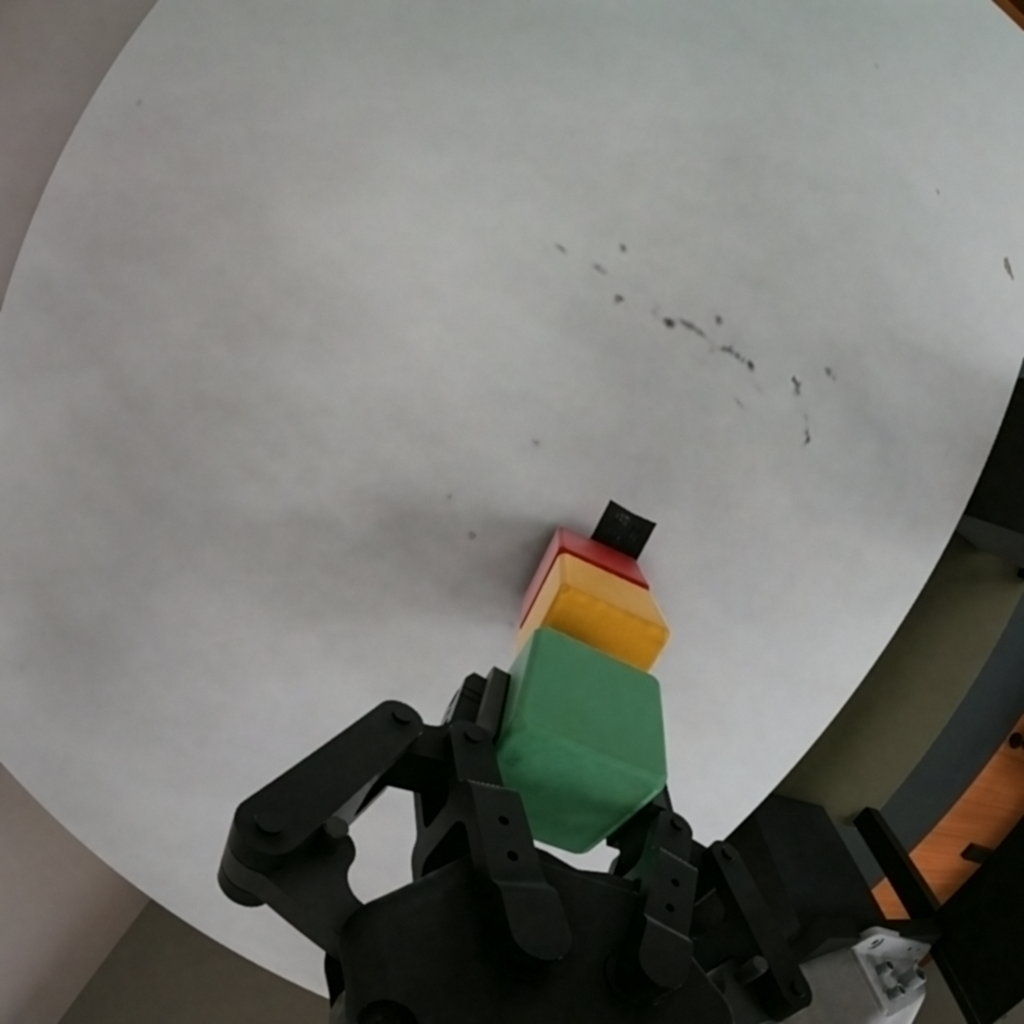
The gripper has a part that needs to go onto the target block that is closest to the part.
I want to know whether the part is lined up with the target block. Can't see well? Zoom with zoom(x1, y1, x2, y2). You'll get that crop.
zoom(420, 530, 770, 880)
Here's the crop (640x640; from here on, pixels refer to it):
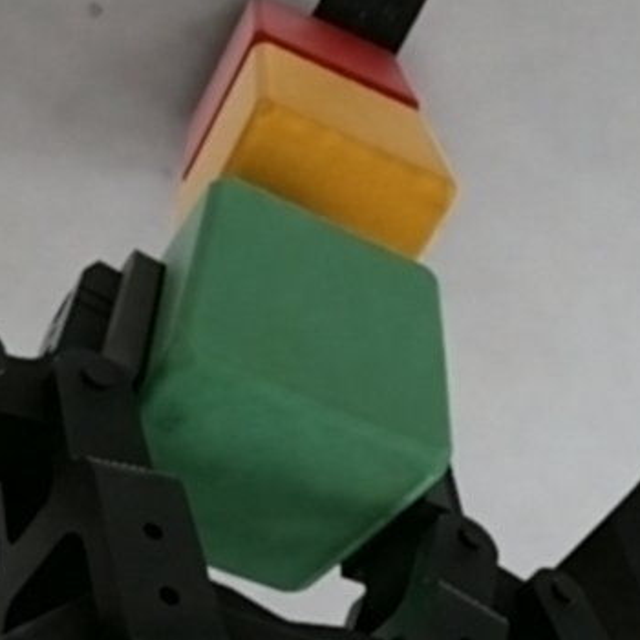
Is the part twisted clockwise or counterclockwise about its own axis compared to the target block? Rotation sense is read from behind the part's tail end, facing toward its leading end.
Clockwise
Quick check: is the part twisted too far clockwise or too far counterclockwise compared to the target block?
clockwise
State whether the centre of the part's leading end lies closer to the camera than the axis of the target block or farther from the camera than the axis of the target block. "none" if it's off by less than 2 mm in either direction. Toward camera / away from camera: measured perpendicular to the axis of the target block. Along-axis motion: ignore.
Farther
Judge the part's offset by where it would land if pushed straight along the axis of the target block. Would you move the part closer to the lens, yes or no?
Yes
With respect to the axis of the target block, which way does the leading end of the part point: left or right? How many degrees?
7° right
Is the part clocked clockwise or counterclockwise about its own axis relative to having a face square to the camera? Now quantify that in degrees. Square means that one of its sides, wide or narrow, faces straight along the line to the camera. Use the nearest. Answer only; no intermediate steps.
23° clockwise
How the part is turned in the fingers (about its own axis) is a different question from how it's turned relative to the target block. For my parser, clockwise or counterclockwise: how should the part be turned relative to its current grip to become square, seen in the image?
clockwise
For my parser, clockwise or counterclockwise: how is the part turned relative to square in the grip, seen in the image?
counterclockwise
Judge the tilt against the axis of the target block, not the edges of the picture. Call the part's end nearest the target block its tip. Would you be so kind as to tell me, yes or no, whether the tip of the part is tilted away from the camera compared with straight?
No
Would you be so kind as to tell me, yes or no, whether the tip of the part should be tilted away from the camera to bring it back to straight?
Yes
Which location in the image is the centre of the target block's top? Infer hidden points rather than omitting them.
(311, 241)
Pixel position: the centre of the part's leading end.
(271, 302)
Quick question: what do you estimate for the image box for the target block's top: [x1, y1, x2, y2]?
[163, 101, 463, 361]
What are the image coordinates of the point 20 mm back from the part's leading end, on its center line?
(262, 374)
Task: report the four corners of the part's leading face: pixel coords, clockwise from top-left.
(218, 163), (442, 268), (314, 413), (114, 327)
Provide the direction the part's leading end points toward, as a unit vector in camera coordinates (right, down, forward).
[0.17, -0.36, 0.92]
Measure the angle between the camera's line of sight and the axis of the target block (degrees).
28
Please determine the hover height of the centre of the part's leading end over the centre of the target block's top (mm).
18
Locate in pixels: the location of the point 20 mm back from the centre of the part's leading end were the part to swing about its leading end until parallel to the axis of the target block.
(273, 360)
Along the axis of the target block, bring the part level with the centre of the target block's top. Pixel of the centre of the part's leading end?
(269, 257)
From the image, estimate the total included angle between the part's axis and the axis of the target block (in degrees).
12
